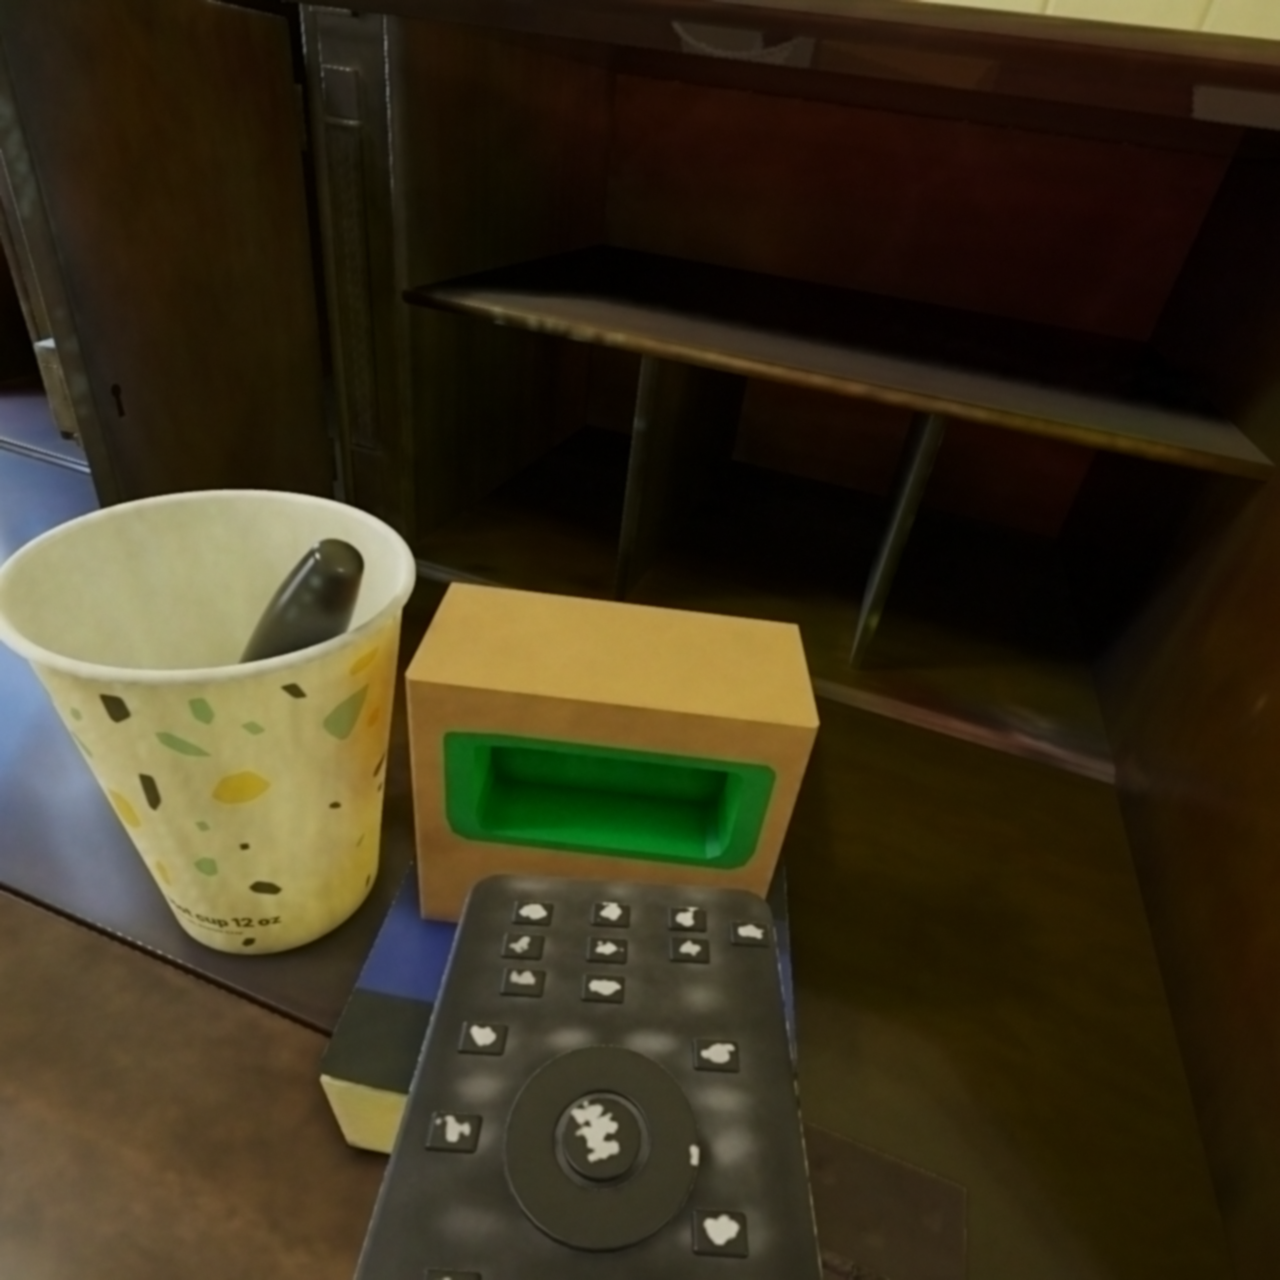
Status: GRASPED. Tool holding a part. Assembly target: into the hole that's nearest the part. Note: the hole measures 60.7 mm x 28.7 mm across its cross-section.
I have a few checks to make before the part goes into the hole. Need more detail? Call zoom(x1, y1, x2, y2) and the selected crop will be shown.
zoom(230, 560, 950, 1280)
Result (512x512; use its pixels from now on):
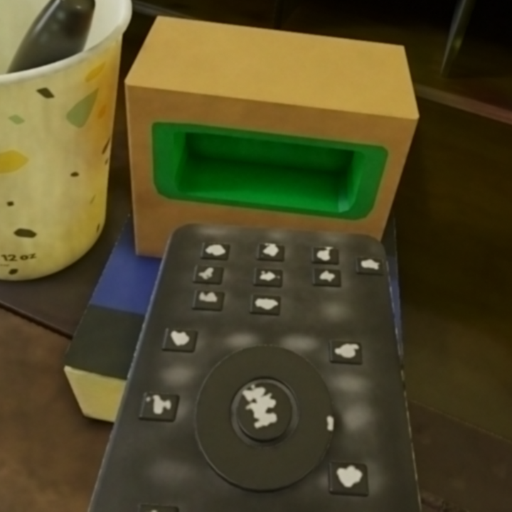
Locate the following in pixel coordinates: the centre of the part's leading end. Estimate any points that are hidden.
(277, 256)
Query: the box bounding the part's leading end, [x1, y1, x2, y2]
[180, 220, 376, 289]
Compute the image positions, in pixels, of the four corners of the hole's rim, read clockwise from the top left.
(173, 129), (367, 152), (351, 213), (173, 193)
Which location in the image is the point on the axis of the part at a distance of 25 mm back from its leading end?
(270, 339)
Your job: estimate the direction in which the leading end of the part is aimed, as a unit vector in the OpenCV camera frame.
[0.04, -0.49, 0.87]
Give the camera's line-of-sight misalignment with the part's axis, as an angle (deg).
49
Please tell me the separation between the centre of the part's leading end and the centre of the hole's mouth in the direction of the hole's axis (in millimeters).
30.9
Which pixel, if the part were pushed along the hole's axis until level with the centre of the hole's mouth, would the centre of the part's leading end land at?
(283, 175)
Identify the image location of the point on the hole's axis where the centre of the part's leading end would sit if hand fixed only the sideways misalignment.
(256, 253)
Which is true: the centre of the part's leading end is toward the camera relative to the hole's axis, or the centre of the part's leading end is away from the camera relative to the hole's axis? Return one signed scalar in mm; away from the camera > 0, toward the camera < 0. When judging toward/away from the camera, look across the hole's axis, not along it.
0.2
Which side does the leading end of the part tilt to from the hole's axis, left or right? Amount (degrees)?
0°
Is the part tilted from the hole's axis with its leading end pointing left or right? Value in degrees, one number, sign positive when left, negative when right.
0
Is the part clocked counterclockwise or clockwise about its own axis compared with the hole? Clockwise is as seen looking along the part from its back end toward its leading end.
counterclockwise
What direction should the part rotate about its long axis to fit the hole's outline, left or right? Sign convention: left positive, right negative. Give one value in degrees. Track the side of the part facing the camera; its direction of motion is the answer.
-4
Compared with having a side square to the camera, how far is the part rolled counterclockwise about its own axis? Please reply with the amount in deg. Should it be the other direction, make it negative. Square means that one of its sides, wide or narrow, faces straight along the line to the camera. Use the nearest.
1
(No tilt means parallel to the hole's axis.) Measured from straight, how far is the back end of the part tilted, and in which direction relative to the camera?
4°, toward the camera
